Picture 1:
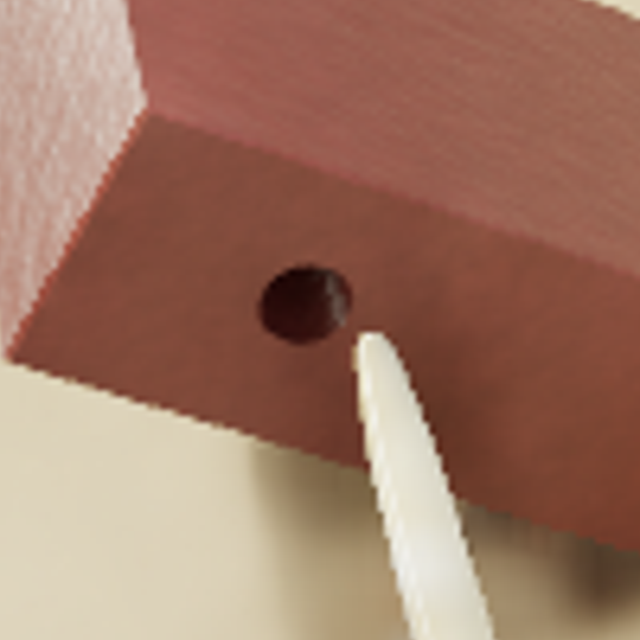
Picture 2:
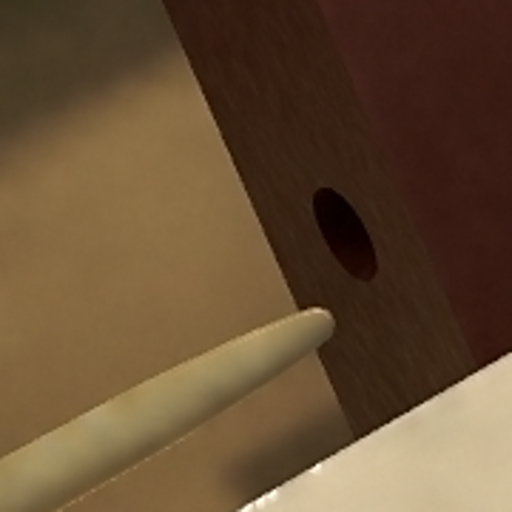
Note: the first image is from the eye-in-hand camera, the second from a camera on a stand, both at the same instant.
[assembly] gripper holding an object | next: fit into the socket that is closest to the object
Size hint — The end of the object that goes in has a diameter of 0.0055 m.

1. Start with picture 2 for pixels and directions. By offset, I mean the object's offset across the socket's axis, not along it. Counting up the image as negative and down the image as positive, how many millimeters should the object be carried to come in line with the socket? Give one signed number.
-5 mm
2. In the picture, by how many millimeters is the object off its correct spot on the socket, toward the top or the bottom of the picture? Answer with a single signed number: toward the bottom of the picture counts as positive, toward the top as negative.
+5 mm
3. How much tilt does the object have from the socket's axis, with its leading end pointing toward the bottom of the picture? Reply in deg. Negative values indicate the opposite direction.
0
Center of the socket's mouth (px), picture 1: [305, 304]
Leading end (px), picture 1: [370, 340]
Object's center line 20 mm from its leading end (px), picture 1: [413, 494]
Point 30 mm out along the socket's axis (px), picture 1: [367, 537]
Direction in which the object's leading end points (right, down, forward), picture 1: [-0.22, -0.48, 0.85]
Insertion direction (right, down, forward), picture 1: [-0.22, -0.48, 0.85]
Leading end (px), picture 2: [329, 318]
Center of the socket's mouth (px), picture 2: [345, 234]
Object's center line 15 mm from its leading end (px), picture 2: [165, 409]
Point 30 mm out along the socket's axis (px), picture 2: [16, 419]
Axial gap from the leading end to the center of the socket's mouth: 4 mm
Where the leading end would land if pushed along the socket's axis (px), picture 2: [377, 290]
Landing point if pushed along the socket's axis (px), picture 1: [361, 308]
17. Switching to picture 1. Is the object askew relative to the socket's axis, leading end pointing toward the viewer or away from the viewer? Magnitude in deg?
0°
